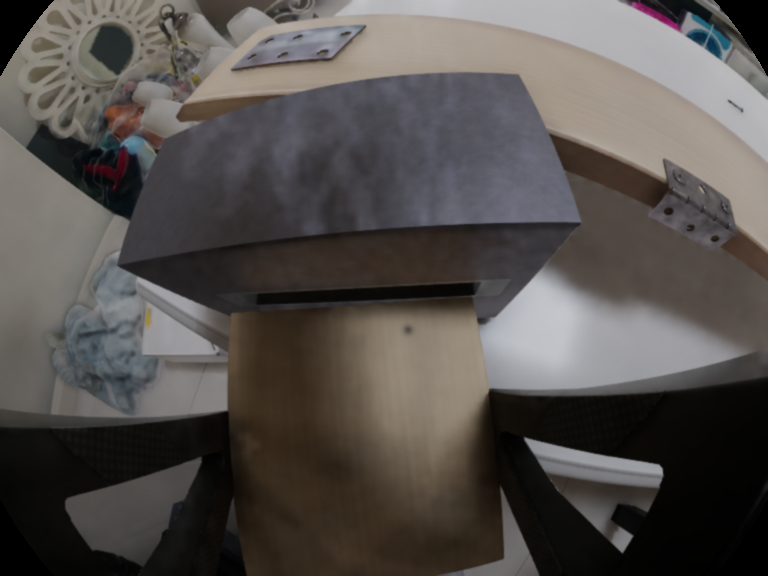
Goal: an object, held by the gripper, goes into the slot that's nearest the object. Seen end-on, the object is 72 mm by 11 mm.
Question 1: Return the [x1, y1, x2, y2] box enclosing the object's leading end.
[230, 295, 472, 323]
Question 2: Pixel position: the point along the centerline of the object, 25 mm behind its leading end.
(356, 396)
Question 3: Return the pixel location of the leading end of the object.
(350, 311)
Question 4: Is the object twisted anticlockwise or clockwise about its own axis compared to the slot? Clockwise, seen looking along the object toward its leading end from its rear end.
clockwise
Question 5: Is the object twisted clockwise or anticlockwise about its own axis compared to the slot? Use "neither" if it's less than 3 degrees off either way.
clockwise
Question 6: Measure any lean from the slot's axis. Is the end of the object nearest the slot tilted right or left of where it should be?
left
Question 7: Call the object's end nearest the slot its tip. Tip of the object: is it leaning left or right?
Left.
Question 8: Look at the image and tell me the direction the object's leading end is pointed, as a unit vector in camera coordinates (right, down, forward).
[-0.09, -0.91, 0.40]
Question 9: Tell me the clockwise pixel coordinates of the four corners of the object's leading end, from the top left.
(230, 312), (472, 295), (462, 308), (243, 323)
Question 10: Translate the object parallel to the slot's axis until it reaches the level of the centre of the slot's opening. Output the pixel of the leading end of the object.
(351, 296)
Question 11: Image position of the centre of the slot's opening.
(352, 295)
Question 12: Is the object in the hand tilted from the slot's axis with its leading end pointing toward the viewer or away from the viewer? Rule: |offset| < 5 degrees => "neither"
away
